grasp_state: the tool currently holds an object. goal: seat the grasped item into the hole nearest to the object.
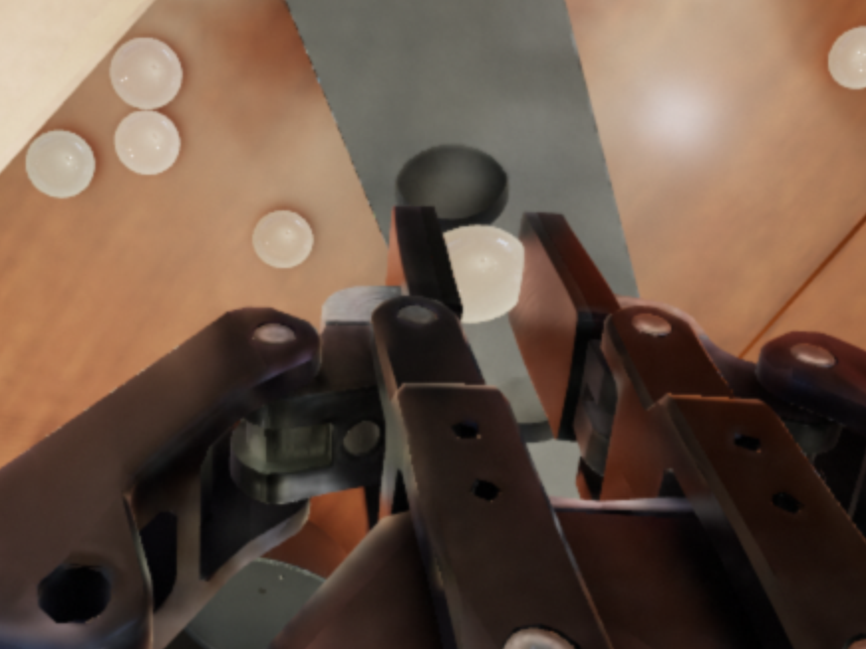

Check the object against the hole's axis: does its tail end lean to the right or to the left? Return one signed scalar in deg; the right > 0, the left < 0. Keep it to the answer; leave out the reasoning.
+5.9

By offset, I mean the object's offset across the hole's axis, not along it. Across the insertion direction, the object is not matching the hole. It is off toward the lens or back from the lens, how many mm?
Toward the lens, 2.3 mm.

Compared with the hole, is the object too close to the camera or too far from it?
Too close

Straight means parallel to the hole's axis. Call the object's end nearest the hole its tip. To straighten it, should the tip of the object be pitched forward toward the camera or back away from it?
The tip should be pitched back away from the camera.

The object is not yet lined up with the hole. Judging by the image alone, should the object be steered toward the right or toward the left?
Toward the left

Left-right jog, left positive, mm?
3.2 mm

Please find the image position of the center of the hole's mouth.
x=451, y=192

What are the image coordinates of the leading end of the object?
x=470, y=258

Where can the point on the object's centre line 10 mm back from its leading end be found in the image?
x=477, y=298

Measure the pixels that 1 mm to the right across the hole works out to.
5.1

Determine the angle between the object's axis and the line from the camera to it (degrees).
43.8°

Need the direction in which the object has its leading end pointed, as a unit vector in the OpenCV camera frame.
[-0.01, -0.62, 0.79]

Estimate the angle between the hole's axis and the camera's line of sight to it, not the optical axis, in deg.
34.6°

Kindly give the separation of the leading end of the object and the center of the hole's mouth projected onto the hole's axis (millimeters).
23.7 mm

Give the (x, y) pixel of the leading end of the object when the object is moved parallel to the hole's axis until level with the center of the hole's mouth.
x=467, y=182
